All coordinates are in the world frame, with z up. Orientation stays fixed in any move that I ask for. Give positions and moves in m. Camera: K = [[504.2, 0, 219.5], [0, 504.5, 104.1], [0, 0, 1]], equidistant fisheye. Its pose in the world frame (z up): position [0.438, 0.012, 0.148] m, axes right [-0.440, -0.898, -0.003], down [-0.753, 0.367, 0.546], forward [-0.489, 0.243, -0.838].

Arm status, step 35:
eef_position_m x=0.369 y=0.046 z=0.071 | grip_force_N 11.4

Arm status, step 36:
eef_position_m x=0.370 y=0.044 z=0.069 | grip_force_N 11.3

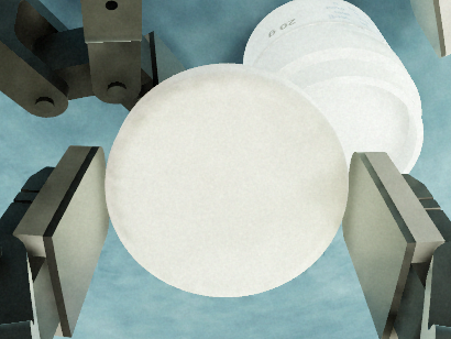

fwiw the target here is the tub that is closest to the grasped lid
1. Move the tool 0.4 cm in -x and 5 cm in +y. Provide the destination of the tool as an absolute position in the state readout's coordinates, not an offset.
x=0.366 y=0.094 z=0.069
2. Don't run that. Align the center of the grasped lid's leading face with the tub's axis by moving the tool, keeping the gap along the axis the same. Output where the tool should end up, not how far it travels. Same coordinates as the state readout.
x=0.358 y=0.017 z=0.069
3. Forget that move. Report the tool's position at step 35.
x=0.369 y=0.046 z=0.071
